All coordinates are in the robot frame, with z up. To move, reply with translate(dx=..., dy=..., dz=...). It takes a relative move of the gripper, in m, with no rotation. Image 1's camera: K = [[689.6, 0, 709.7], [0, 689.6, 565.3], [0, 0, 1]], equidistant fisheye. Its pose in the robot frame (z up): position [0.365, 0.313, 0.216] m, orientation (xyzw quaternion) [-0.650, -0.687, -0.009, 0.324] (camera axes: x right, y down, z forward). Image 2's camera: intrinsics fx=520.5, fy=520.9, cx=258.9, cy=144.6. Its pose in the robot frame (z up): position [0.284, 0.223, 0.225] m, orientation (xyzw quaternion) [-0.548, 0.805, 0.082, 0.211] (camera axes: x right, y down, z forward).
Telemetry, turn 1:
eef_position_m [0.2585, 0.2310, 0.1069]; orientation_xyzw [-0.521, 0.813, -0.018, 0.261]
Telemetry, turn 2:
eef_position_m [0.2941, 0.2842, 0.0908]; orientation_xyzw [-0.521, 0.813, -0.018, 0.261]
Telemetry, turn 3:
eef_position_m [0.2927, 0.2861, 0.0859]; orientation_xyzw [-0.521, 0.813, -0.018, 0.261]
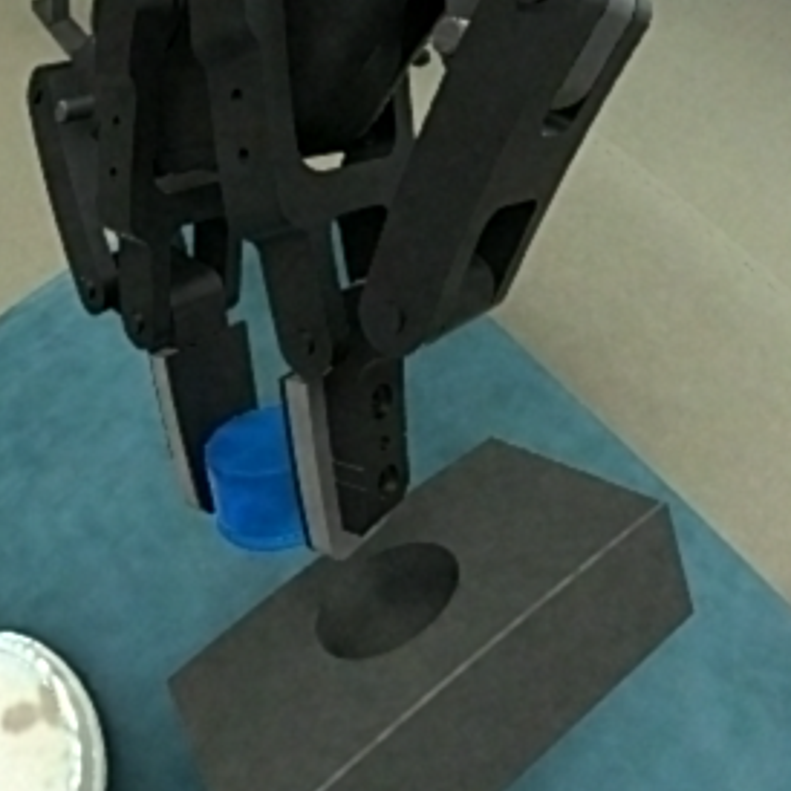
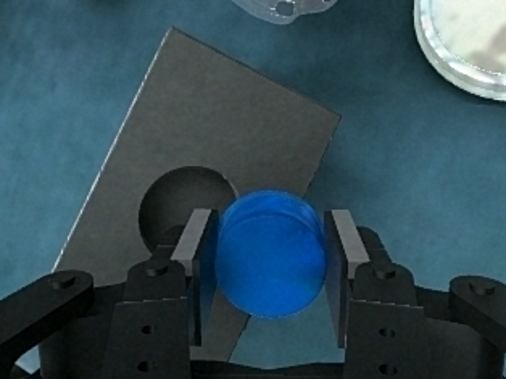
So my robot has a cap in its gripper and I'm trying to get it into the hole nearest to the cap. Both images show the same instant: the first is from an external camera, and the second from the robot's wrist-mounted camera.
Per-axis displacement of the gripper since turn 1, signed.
[0.0342, 0.0551, -0.0210]

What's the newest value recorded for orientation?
[-0.521, 0.813, -0.018, 0.261]
